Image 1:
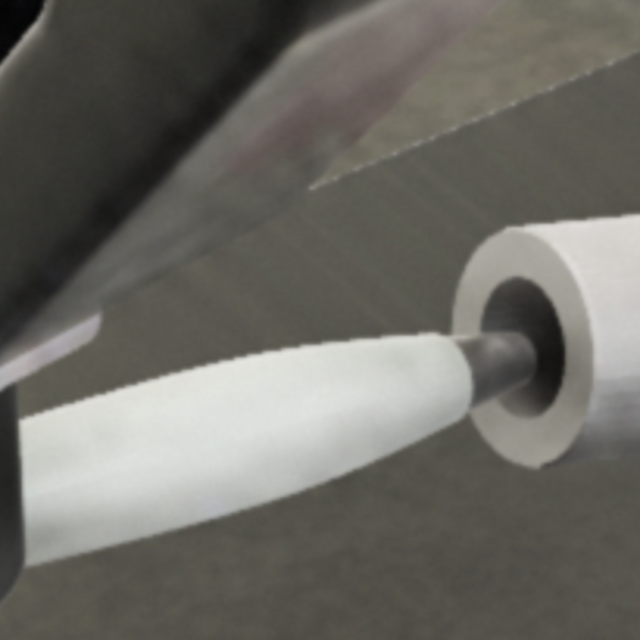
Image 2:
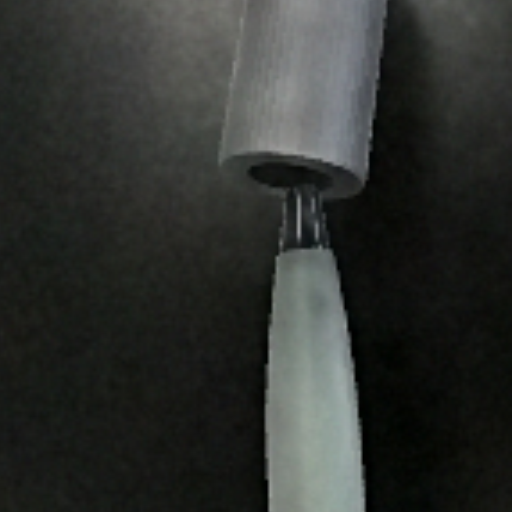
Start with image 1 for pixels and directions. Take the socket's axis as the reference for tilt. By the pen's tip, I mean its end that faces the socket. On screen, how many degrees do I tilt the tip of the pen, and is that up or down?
7°, down
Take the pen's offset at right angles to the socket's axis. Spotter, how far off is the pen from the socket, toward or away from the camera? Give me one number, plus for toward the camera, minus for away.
+1 mm
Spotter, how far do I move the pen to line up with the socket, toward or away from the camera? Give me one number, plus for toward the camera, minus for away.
-1 mm
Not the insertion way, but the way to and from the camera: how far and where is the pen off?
1 mm too close to the camera
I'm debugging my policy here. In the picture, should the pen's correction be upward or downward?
Upward
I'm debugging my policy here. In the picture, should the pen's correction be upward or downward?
Upward
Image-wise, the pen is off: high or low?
Low
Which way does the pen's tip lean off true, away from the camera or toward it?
Away
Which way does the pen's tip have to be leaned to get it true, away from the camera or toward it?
Toward
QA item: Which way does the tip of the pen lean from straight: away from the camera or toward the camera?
The tip leans 8° away from the camera.
